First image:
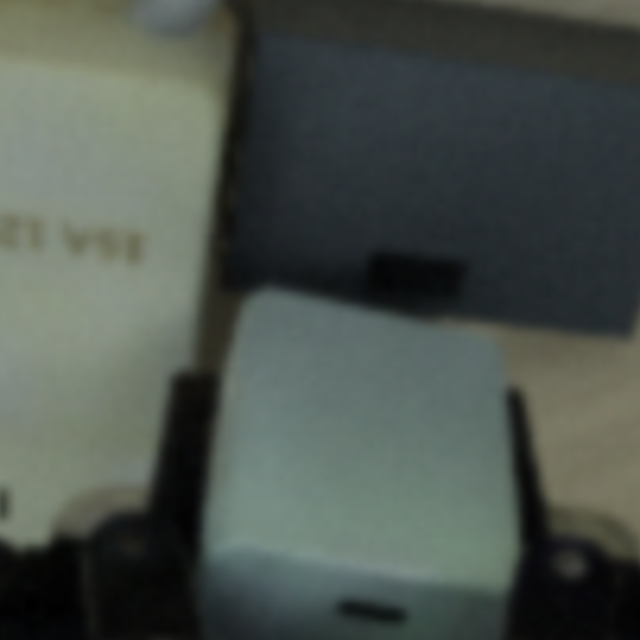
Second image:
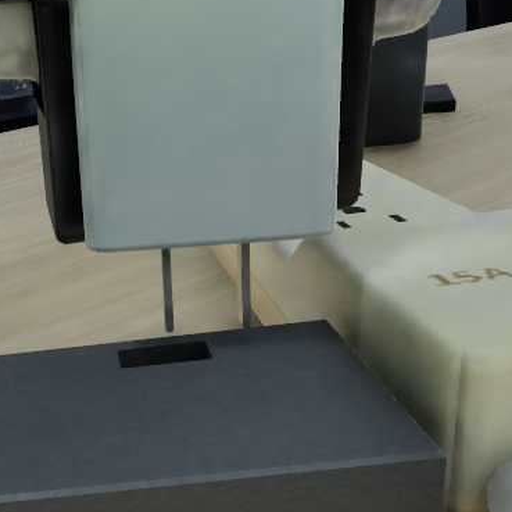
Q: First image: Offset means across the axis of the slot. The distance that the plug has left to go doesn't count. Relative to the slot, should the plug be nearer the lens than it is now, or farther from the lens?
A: Nearer
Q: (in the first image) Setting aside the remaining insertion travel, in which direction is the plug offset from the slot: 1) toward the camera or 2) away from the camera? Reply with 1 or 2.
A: 2
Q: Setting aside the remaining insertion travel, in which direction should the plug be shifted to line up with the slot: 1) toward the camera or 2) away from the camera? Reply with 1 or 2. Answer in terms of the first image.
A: 1
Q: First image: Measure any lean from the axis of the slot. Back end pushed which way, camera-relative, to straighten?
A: Toward the camera.
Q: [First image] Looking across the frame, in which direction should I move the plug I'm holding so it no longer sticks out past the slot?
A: To the right.
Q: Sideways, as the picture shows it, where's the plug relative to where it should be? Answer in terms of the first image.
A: Too far left
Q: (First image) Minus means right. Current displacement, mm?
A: 8.4 mm
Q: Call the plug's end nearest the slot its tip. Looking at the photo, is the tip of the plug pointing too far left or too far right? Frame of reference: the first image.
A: It's pointing too far right.
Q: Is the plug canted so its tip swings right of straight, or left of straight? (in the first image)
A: Right
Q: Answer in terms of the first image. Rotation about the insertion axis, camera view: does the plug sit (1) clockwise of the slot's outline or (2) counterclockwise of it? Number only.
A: 1
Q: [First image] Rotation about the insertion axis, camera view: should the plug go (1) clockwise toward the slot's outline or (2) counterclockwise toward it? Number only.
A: 2
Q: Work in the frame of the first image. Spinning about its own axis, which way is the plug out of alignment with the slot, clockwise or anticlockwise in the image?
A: It's out clockwise.
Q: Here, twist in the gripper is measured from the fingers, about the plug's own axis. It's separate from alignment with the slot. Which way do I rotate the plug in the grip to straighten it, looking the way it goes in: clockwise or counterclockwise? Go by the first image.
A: counterclockwise
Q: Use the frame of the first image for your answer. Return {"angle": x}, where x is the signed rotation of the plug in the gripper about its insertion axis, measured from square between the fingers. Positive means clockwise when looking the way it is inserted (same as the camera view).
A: {"angle": 11.6}
